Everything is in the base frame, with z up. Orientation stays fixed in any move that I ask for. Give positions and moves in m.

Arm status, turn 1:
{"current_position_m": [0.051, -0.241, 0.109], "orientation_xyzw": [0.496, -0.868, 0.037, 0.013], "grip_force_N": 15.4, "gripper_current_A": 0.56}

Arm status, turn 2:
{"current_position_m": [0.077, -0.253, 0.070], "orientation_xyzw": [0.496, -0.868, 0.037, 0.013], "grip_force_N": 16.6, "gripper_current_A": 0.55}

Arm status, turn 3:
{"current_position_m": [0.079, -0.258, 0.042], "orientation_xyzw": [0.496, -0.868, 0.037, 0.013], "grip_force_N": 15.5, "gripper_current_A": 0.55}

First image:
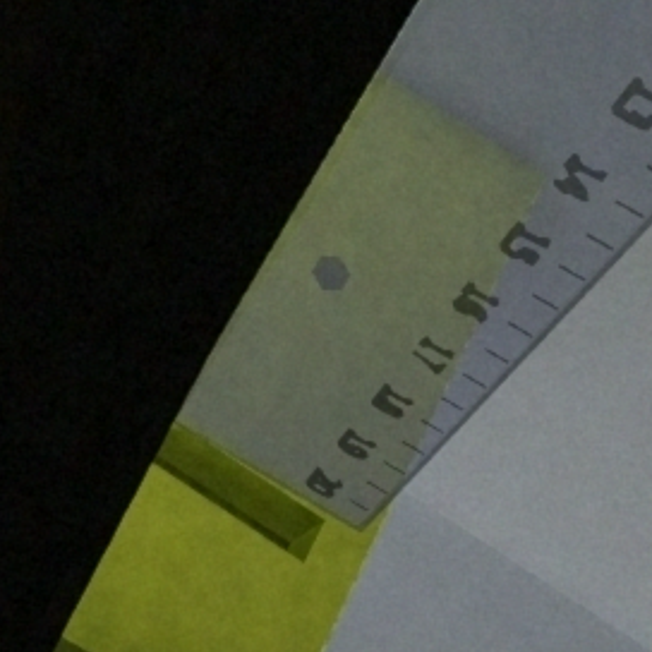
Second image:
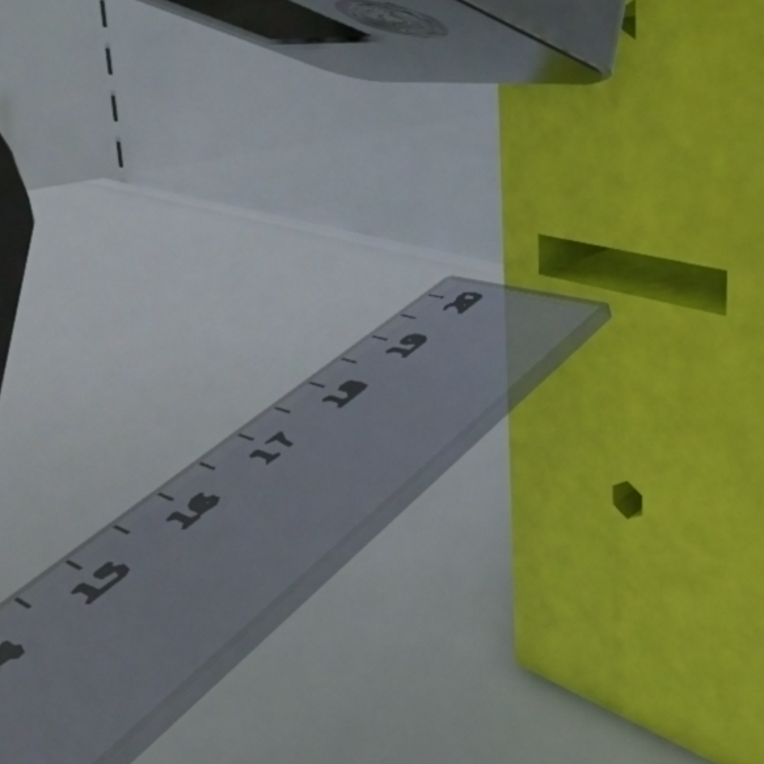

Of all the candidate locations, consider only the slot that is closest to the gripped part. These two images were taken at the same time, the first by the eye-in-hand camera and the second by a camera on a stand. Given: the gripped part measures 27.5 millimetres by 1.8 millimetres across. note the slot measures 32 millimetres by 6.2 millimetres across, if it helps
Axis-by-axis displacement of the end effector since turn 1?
[0.028, -0.017, -0.067]
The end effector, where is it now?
[0.079, -0.258, 0.042]
